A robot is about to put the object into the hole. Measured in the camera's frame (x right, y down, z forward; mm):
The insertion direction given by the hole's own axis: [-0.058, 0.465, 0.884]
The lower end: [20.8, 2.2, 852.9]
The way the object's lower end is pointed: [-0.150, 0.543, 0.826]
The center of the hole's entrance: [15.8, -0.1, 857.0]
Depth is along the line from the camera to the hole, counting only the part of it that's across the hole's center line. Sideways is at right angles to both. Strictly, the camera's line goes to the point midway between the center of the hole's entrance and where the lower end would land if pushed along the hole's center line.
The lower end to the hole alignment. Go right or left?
Left
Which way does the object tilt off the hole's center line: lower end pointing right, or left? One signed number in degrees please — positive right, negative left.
-4
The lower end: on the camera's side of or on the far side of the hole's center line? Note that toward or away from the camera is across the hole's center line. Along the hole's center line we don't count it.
Camera's side
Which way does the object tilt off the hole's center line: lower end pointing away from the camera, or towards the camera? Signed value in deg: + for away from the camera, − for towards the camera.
-6
